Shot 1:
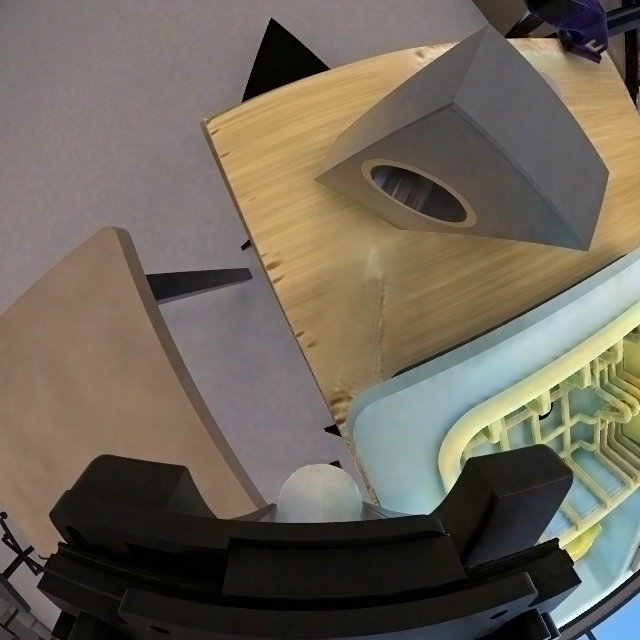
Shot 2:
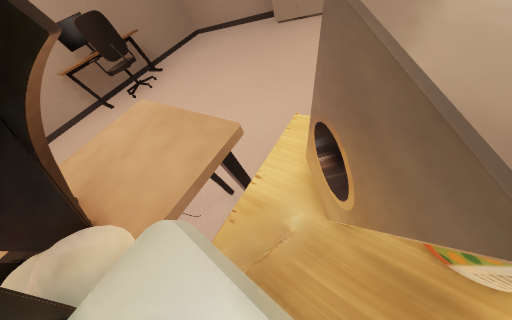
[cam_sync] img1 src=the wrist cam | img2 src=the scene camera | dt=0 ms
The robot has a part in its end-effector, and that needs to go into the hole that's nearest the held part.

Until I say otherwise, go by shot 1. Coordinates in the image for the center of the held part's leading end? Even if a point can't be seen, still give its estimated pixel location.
(323, 475)
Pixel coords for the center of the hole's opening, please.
(417, 195)
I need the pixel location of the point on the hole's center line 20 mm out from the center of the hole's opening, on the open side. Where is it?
(394, 241)
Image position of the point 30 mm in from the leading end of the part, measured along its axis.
(319, 519)
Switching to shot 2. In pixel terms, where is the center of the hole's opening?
(328, 161)
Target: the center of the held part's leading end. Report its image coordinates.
(117, 243)
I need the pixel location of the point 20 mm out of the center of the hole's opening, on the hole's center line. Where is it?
(287, 171)
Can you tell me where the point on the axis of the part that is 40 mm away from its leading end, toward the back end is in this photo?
(58, 289)
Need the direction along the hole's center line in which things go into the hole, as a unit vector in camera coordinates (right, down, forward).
[0.95, -0.26, -0.18]
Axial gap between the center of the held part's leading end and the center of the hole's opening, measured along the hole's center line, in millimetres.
115.3 mm
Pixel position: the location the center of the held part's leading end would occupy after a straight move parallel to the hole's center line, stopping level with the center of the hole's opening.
(348, 194)
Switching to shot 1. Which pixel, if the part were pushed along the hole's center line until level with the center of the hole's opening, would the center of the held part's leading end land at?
(464, 220)
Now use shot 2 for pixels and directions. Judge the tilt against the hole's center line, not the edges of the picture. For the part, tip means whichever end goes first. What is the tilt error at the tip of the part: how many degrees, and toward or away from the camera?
4° away from the camera
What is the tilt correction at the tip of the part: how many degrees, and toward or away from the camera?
4° toward the camera
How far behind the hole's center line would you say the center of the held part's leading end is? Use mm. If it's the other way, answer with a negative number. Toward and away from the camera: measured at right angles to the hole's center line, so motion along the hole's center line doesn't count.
-11.5
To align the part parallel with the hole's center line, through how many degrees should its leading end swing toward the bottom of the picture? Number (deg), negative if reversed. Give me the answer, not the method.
24
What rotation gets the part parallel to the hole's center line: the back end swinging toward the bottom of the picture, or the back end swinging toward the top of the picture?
up
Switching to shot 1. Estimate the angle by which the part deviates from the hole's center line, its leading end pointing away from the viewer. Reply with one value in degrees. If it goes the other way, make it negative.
-13
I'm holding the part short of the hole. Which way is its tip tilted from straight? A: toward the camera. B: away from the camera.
A
